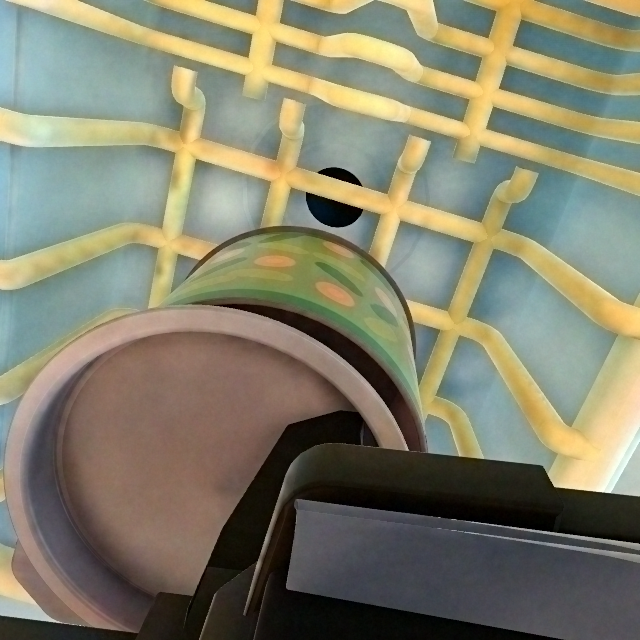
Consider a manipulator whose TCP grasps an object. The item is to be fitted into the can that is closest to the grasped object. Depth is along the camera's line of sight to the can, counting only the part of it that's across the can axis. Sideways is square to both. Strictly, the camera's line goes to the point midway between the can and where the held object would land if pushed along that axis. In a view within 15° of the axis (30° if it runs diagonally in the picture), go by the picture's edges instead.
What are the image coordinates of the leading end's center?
(221, 472)
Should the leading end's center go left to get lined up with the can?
no
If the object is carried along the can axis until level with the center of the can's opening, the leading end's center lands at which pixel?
(226, 460)
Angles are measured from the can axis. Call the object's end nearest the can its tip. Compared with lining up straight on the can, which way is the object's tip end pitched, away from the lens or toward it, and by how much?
Away from the lens, 3.7°
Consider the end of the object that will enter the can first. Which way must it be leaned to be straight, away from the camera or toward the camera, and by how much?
Toward the camera, 3.7°
